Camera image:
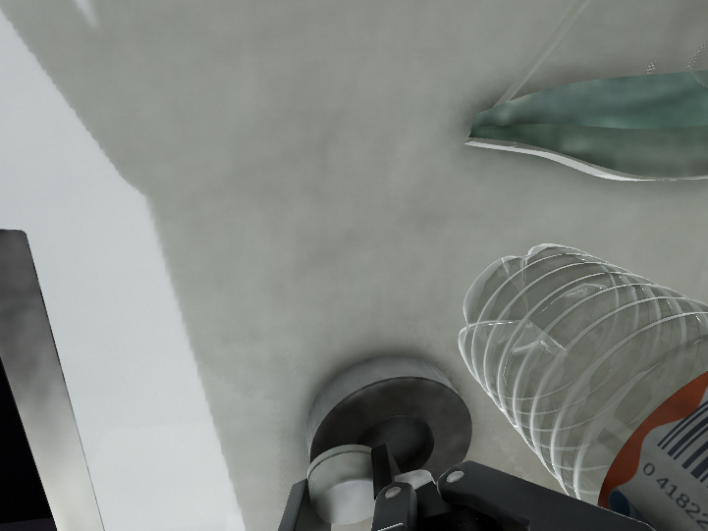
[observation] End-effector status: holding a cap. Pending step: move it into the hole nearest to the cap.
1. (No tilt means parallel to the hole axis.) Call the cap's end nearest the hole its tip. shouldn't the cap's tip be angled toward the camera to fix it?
no

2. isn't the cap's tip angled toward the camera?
yes

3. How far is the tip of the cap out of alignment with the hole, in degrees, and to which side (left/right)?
4 degrees, right

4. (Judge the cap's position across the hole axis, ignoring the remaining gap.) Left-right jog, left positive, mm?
-21.6 mm
